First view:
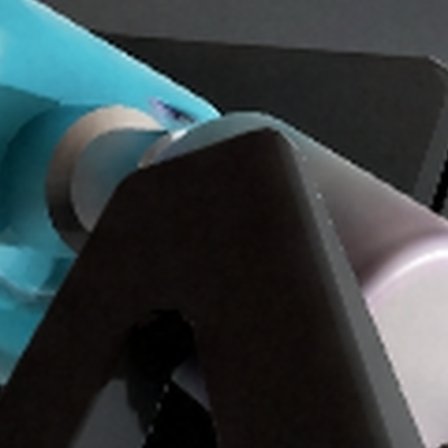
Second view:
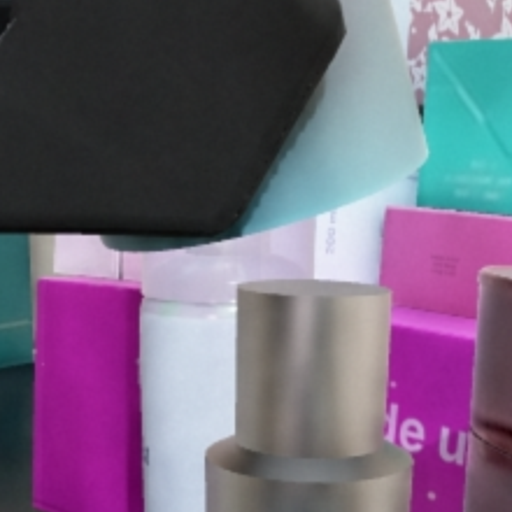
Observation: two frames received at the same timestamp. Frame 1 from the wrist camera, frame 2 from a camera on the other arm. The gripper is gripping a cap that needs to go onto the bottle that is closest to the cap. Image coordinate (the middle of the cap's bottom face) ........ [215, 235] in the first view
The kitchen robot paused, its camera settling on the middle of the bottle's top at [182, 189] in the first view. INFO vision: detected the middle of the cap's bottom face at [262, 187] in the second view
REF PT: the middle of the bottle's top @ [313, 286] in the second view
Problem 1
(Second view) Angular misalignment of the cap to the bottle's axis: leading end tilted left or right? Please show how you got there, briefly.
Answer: Leading end at [262, 187]
10 mm back along its center line: [216, 40]
If it were straight, that would be at [264, 34]
The difference has a component of 46.0 px left
At about 16.62 px/mm, that's 46.0 / 16.62 = 2.8 mm
Its tail end leans asin(2.8 / 10) = 16° that way, so its leading end points right
So: right

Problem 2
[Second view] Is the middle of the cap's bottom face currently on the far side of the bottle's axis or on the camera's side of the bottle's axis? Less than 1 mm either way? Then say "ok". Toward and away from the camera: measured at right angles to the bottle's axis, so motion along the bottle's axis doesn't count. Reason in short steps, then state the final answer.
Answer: The second view: leading end at [262, 187], bottle at [313, 286]
The first view: leading end at [215, 235], bottle at [182, 189]
Let g be the gap along the axis, d the offset away from the second view's camera, and s the offset to the right in the second view
s ≈ -3.4 mm
In the second view it looks 6.4 mm out along the axis: 0.99 g + 0.11 d = 6.4
In the first view it looks 3.1 mm out along the axis: 0.55 g - 0.79 d + 0.28 s = 3.1
Solving: g = 6.5 mm, d = -0.6 mm
So: ok

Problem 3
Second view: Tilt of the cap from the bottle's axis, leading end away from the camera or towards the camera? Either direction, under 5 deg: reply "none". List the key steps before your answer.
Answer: If it were straight, the cap would be seen about 89° from end-on
It's seen about 77° from end-on
Its tail end leans 89 - 77 = 12° towards the camera, so its leading end points away from the camera
So: away
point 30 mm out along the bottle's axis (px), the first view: [413, 211]
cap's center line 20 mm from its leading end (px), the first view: [375, 350]
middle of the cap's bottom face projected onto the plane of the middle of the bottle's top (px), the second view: [260, 286]
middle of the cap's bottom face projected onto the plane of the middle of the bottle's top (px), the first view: [172, 230]

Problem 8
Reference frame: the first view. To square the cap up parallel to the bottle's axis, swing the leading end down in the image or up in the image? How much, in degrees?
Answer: down, 19 deg

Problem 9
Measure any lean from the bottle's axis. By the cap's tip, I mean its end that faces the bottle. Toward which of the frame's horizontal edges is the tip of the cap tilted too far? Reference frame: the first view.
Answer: Toward the top edge
